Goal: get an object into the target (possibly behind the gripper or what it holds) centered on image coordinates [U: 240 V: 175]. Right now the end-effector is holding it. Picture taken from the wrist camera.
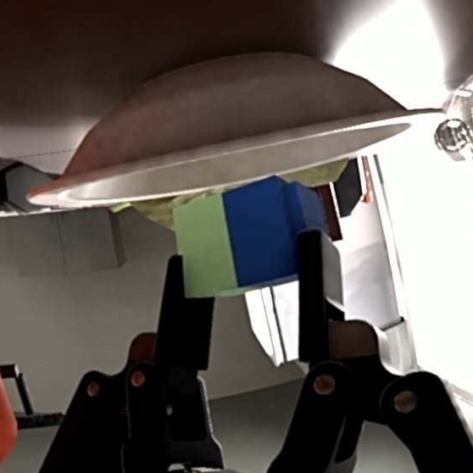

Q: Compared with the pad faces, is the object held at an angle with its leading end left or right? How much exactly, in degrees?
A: left, 5 degrees

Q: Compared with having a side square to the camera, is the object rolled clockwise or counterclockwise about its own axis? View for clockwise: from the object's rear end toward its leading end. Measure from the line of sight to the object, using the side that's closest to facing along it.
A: counterclockwise

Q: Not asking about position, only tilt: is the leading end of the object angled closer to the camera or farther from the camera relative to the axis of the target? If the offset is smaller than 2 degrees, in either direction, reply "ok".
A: farther
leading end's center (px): (242, 201)
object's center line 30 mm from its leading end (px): (258, 283)
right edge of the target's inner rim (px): (407, 134)
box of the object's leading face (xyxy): [172, 173, 306, 221]
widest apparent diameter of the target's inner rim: 378 px
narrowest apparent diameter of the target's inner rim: 28 px
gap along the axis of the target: 8.9 mm
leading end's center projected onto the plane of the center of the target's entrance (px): (237, 176)
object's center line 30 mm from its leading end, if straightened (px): (259, 281)
